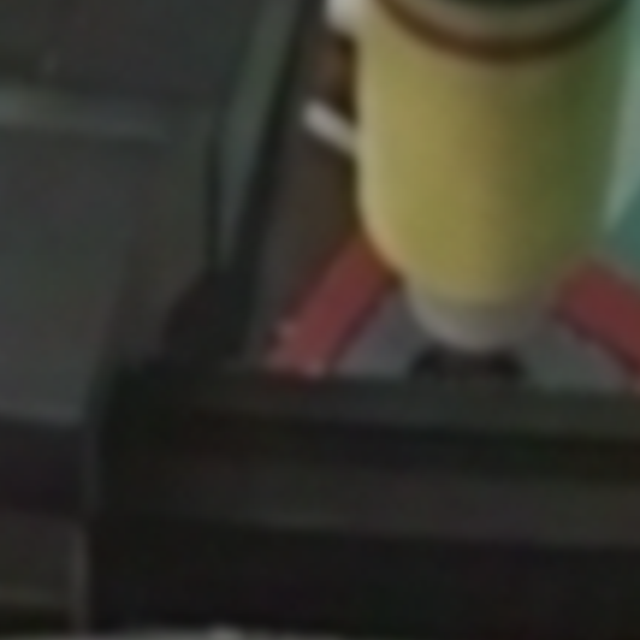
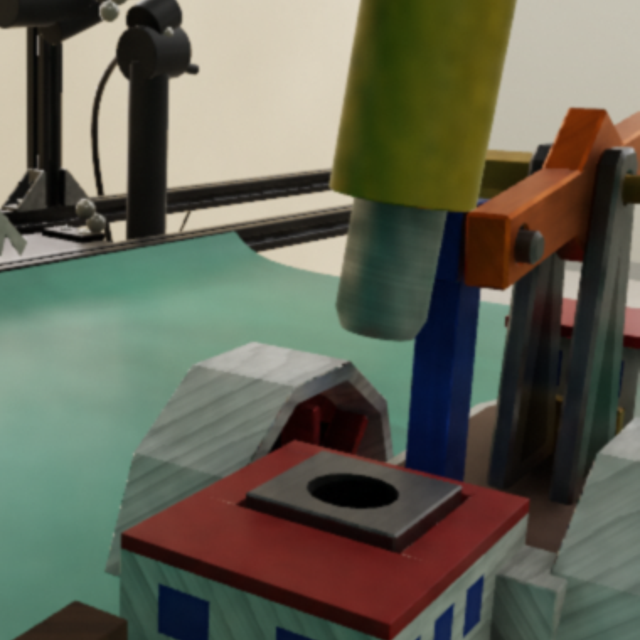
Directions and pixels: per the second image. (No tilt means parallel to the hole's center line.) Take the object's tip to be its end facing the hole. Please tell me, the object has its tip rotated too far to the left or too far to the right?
Too far to the left.
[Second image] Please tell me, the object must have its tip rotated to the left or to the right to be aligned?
To the right.
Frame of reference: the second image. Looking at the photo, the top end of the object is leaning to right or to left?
right
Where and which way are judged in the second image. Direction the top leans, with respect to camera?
Away from the camera.
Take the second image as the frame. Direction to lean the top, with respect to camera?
Toward the camera.
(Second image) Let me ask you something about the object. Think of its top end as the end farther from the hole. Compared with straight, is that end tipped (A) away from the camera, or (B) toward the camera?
A
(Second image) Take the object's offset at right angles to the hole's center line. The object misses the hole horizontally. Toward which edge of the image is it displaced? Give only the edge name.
right
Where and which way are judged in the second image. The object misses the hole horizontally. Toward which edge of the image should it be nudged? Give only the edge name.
left
